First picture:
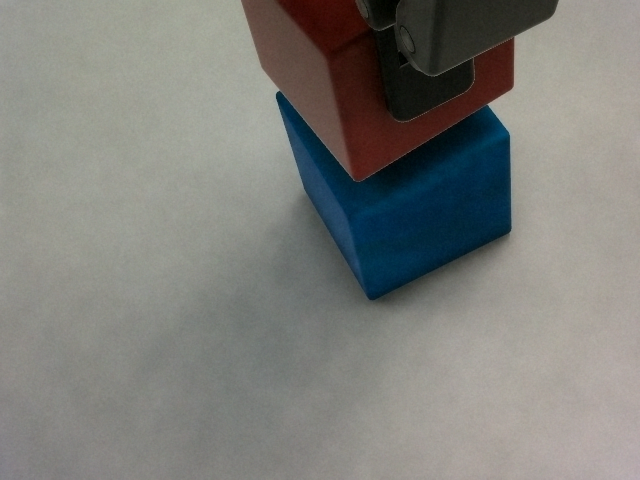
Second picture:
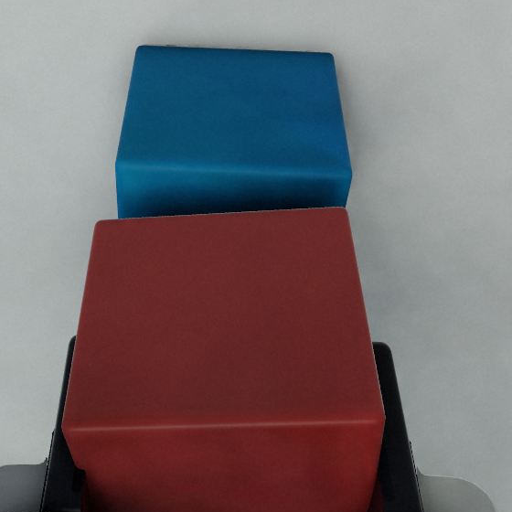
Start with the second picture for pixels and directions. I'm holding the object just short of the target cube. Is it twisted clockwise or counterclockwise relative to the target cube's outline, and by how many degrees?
Counterclockwise, 7 degrees.
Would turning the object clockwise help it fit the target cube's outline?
Yes.
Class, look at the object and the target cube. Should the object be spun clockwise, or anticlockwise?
clockwise
